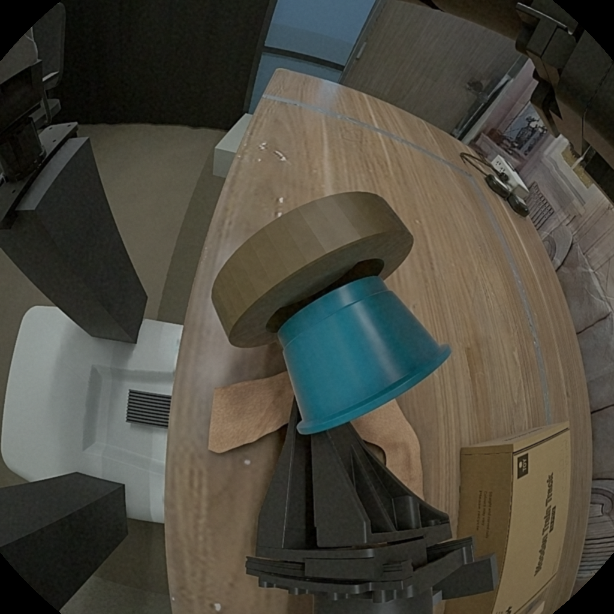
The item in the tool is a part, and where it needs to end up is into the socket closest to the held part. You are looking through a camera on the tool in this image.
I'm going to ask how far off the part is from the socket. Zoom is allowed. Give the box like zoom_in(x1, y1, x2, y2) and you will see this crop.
zoom_in(190, 200, 380, 390)
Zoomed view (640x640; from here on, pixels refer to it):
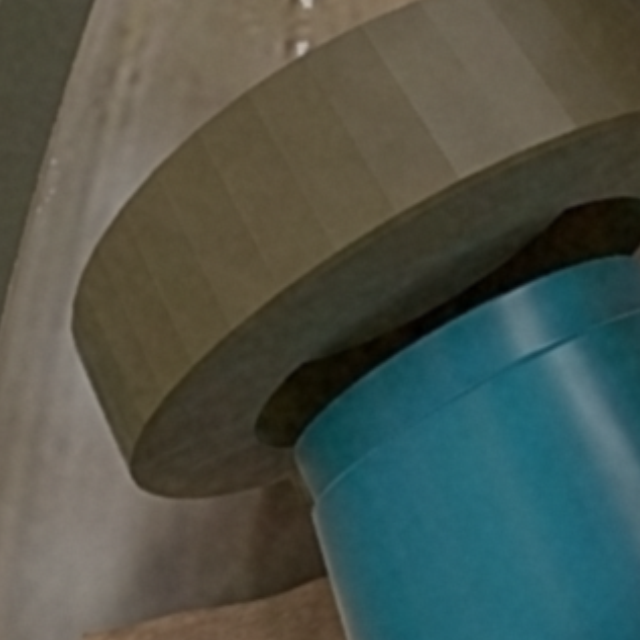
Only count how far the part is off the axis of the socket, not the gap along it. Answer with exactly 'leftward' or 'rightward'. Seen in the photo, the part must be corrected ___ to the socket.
rightward
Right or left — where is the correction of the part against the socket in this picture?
Right
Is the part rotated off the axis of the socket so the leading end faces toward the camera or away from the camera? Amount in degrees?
Away, 1.2 deg
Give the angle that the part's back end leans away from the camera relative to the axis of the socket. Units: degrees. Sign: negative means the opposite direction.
-1.2
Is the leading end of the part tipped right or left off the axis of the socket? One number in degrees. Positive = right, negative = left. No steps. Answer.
+0.9
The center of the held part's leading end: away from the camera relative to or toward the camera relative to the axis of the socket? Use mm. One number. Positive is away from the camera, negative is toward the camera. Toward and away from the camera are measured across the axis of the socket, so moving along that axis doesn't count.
+3.2
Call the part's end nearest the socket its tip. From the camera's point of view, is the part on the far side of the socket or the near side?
The far side
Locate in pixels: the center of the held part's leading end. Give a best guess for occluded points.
(474, 369)
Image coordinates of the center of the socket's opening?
(461, 333)
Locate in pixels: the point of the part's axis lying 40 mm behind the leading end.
(616, 630)
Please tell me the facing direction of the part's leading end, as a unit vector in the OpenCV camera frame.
[-0.45, -0.85, 0.26]
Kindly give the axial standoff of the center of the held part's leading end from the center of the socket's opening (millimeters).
4.5 mm
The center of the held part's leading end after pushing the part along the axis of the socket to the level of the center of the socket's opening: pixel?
(458, 341)
